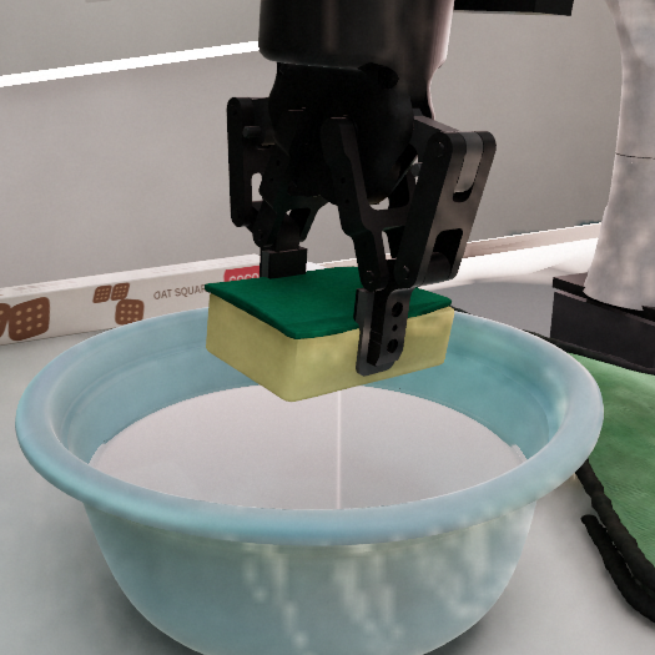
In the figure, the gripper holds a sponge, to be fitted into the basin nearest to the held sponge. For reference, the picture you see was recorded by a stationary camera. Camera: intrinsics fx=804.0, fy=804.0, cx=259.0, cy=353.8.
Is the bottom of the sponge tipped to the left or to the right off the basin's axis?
Left

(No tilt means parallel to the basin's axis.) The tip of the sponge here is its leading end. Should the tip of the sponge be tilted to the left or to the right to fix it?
The tip should be tilted to the right.

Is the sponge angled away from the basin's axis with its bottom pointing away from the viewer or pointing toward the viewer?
Away

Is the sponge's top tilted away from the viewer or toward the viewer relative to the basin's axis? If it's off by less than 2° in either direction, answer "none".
none

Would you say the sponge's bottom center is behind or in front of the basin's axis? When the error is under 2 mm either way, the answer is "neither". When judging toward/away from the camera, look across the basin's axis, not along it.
Behind

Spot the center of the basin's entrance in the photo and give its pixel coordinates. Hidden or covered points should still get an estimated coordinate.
(305, 412)

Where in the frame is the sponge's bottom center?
(324, 357)

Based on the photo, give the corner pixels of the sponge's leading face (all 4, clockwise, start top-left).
(199, 349), (351, 321), (446, 365), (289, 405)

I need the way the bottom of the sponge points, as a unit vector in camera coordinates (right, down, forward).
[-0.09, 0.93, 0.37]

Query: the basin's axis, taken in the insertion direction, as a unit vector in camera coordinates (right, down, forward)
[0.03, 0.94, 0.34]

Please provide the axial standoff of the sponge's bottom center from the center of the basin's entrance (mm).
25.0 mm

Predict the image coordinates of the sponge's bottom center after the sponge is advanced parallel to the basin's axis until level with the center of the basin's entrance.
(324, 407)

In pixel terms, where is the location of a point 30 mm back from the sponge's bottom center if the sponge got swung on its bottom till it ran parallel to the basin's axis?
(324, 295)

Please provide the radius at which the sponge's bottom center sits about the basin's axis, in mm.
10.8 mm
